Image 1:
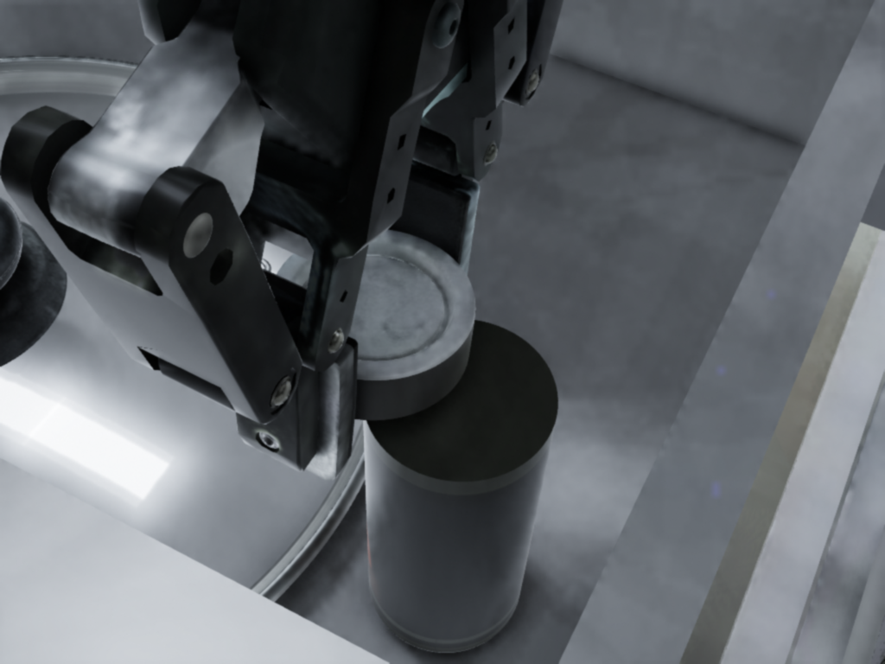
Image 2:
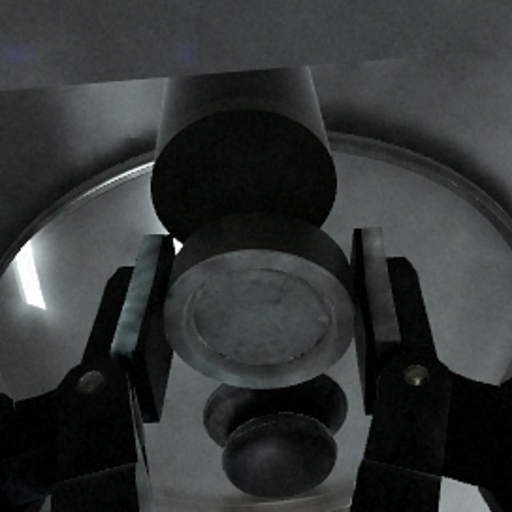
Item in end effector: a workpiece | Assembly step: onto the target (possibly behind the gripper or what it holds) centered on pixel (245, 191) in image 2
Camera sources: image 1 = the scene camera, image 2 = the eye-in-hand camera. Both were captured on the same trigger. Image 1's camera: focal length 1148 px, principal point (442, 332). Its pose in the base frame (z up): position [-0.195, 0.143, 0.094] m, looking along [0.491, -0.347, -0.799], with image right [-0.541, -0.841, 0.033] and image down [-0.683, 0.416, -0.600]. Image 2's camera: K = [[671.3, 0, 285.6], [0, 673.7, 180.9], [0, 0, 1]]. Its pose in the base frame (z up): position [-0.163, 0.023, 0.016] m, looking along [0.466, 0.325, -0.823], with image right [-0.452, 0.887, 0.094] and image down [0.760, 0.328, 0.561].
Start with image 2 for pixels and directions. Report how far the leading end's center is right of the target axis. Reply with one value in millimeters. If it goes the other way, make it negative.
2.0
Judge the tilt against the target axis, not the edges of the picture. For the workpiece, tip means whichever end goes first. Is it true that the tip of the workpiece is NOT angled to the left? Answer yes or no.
yes
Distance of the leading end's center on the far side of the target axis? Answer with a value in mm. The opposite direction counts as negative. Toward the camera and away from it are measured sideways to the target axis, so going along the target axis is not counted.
20.0
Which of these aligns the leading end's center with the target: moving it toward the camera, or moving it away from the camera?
toward
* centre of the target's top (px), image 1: (460, 395)
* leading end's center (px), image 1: (371, 341)
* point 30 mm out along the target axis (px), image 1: (467, 306)
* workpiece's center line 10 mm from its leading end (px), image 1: (372, 308)
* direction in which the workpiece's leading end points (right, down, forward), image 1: [-0.08, 0.67, 0.74]
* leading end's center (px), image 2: (261, 283)
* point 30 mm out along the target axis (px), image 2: (252, 286)
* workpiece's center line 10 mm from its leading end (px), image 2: (260, 316)
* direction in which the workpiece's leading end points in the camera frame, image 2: [0.01, -0.57, 0.82]
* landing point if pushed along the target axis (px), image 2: (259, 260)
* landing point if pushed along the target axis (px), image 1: (371, 363)
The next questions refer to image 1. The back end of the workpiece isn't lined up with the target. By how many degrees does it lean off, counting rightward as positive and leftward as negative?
+3°
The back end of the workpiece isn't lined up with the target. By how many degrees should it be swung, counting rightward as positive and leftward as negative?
-3°
